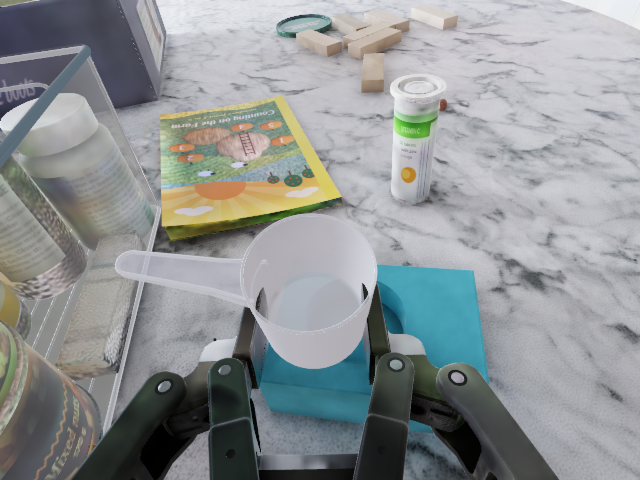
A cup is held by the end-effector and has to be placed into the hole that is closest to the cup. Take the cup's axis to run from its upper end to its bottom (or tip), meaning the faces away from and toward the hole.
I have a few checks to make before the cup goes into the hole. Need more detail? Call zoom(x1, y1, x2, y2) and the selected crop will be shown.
zoom(130, 170, 440, 480)
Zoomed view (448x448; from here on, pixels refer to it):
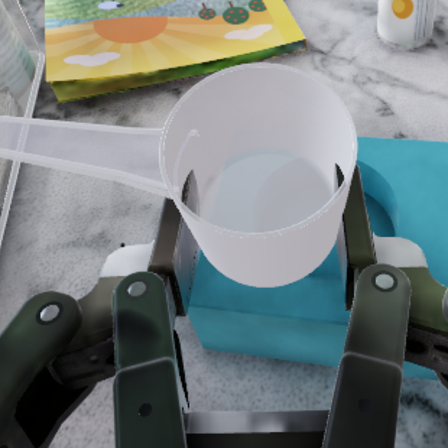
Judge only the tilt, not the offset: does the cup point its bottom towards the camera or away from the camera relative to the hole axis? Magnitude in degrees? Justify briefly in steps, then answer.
If it were straight, the cup would be seen about 34° from end-on
It's seen about 21° from end-on
Its upper end leans 34 - 21 = 13° towards the camera, so its bottom points away from the camera
Final answer: away, 13°
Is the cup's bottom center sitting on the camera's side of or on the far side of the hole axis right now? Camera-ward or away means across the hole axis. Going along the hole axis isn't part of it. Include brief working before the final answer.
Bottom at (267, 214), hole at (324, 210)
Gap along the axis ≈ 16.0 mm
Pushed straight in, it lands at (272, 242)
Its miss has a component of 25.8 px towards the camera
Scale that way ≈ 2.61 px/mm
Offset = 25.8 / 2.61 = 9.9 mm
Final answer: camera's side
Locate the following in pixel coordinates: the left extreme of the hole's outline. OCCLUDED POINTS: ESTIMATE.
(251, 218)
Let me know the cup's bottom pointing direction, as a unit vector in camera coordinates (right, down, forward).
[0.04, 0.53, 0.85]
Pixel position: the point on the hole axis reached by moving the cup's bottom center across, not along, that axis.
(323, 182)
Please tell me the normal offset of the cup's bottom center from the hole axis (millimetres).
20.9 mm
